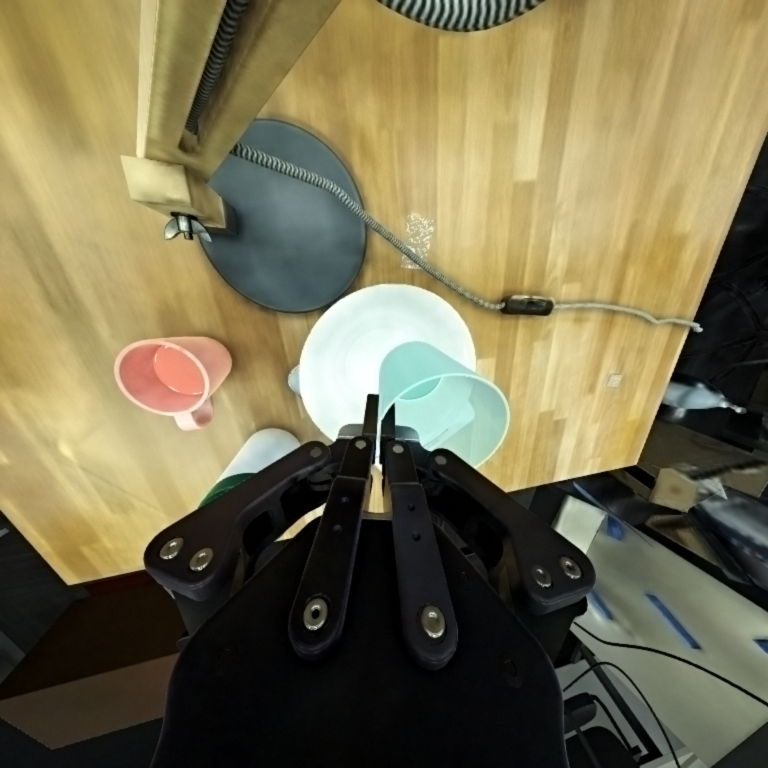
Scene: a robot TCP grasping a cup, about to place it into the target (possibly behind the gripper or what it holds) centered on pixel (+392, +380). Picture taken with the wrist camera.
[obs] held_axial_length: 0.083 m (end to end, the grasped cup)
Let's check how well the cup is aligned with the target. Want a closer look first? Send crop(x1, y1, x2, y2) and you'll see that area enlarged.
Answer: crop(190, 170, 570, 550)
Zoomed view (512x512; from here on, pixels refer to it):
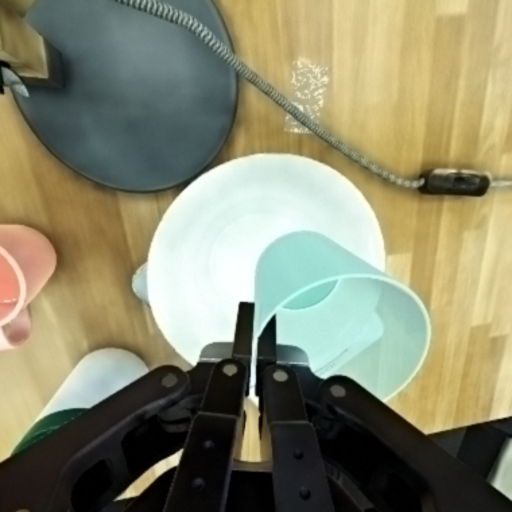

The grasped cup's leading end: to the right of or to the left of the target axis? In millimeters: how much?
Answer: Right, 16 mm

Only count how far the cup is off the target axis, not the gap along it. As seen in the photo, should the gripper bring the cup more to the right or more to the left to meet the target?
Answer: It should bring it more to the left.

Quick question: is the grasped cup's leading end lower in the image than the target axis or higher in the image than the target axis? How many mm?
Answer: Higher, 8 mm

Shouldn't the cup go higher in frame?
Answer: No

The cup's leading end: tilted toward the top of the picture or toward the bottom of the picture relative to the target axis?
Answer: Up

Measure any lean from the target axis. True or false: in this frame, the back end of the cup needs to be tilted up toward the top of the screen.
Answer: True

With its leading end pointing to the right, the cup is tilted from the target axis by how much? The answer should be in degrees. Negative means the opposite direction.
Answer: 3.3

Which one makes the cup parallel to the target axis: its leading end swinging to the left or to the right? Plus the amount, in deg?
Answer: Left, 3.3 degrees

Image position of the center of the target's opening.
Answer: x=273, y=284

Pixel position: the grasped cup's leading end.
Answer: x=298, y=272

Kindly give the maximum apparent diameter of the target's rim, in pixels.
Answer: 235 px

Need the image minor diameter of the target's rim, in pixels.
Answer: 217 px

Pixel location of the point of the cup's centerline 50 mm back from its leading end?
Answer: x=320, y=314

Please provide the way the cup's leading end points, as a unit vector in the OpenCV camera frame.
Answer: [-0.12, -0.47, 0.88]

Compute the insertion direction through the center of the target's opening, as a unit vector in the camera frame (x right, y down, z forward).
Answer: [-0.18, -0.34, 0.92]

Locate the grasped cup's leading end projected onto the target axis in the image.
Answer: x=274, y=286

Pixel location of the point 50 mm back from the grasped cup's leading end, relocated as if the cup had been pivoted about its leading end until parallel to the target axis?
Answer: x=327, y=302

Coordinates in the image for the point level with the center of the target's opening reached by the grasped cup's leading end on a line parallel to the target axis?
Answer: x=296, y=270
